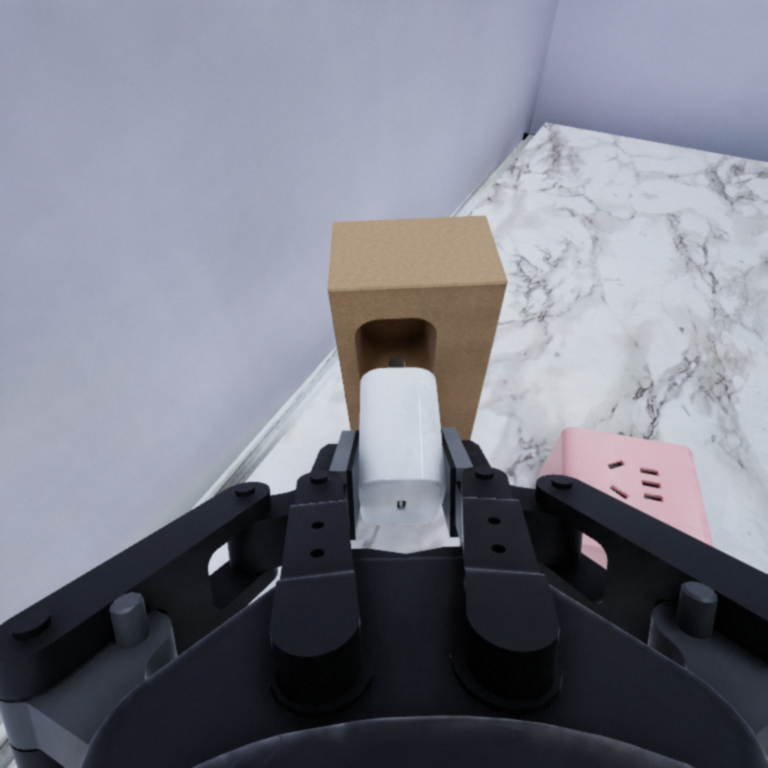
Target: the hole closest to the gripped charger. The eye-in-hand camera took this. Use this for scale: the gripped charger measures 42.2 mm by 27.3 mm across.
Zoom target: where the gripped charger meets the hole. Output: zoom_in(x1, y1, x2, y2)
zoom_in(190, 260, 510, 580)
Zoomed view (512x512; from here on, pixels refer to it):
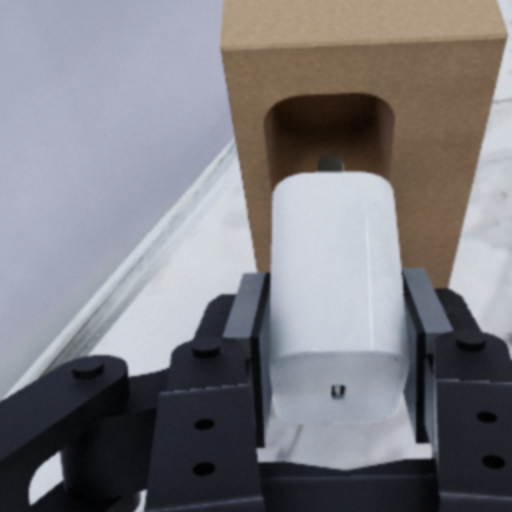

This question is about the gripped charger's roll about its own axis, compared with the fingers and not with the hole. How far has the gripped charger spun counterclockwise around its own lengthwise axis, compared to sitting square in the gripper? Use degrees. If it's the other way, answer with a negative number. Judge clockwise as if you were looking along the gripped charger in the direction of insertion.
-1

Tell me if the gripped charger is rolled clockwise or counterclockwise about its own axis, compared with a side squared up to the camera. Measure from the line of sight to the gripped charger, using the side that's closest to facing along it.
Clockwise

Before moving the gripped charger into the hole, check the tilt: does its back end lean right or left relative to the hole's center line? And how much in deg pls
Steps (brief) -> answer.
Leading end at [330, 172]
50 mm back along its center line: [336, 357]
If it were straight, that would be at [341, 351]
The difference has a component of 5.1 px left
At about 4.73 px/mm, that's 5.1 / 4.73 = 1.1 mm
Its back end leans asin(1.1 / 50) = 1° that way, so its leading end points right
Answer: Left, 1°

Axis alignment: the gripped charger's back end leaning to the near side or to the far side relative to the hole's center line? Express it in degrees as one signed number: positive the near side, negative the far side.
-3

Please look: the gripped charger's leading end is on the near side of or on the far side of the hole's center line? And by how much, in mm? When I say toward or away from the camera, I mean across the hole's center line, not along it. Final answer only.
Far side, 3.1 mm

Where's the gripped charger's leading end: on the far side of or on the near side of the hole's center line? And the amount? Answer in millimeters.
Far side, 3.1 mm

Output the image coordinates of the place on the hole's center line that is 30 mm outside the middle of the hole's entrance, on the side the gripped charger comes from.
[336, 261]

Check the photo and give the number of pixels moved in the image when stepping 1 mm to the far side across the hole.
2.6

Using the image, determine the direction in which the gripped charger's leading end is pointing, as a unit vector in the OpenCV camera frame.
[-0.01, -0.81, 0.58]

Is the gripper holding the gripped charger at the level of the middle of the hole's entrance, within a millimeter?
Yes

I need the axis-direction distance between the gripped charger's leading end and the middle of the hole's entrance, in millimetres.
0.7 mm

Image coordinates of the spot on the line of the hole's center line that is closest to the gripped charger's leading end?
[329, 164]

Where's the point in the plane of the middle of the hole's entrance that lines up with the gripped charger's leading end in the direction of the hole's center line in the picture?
[329, 170]
